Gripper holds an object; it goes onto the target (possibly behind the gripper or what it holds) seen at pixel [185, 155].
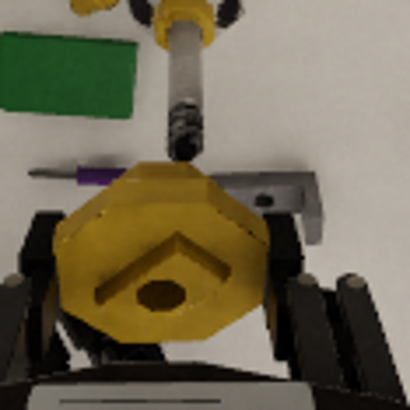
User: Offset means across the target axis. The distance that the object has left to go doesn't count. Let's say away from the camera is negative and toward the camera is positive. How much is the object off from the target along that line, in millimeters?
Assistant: -3.0 mm
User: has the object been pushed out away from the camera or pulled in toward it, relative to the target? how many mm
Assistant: pushed out away from the camera, 3.0 mm
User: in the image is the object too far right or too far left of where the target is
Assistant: too far left
